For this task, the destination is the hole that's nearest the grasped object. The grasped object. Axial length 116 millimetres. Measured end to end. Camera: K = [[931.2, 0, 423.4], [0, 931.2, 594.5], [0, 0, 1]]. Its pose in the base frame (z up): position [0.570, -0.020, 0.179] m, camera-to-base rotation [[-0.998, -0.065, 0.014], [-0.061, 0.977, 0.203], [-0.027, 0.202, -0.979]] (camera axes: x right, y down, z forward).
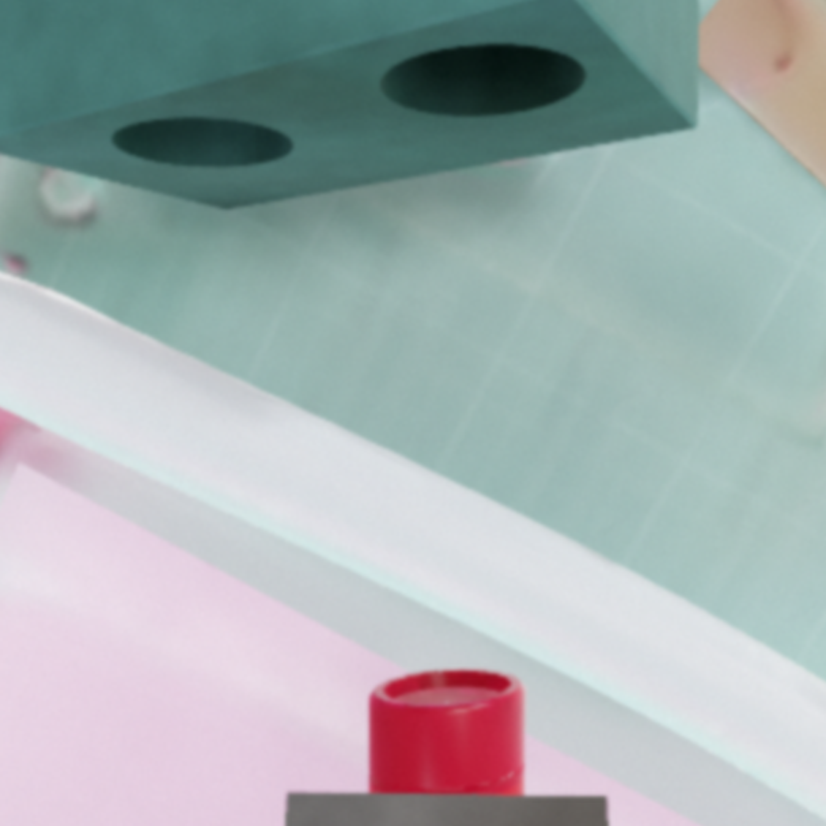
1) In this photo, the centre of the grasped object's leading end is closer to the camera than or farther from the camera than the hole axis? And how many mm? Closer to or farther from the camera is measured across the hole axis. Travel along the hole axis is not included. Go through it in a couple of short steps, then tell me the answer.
Leading end at [447, 685], hole at [483, 84]
Gap along the axis ≈ 93.5 mm
Pushed straight in, it lands at [424, 104]
Its miss has a component of 17.1 px farther from the camera
Scale that way ≈ 2.16 px/mm
Offset = 17.1 / 2.16 = 7.9 mm
Final answer: 7.9 mm farther
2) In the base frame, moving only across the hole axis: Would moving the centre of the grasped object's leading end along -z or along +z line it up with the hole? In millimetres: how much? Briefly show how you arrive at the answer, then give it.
Move right ≈ 8.9 mm, along [-0.99, -0.10, 0.01]
Move farther from the camera ≈ -7.9 mm, along [-0.01, 0.00, -1.00]
z: 8.9 × 0.01 + -7.9 × -1.0 = 8.0 mm
Final answer: 8.0 mm +z
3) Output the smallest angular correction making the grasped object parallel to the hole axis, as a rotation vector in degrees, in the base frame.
[-4, 0, 0]
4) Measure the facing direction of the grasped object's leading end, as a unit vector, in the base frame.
[0.11, -0.99, -0.06]
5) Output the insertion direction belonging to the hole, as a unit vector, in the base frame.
[0.10, -0.99, 0.00]
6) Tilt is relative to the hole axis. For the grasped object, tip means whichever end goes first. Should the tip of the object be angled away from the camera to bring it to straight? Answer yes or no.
no
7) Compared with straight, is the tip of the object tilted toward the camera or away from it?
The tip is tilted 4° away from the camera.
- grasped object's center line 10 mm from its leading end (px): [449, 741]
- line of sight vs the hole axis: 73 deg
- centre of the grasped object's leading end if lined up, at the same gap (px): [500, 698]
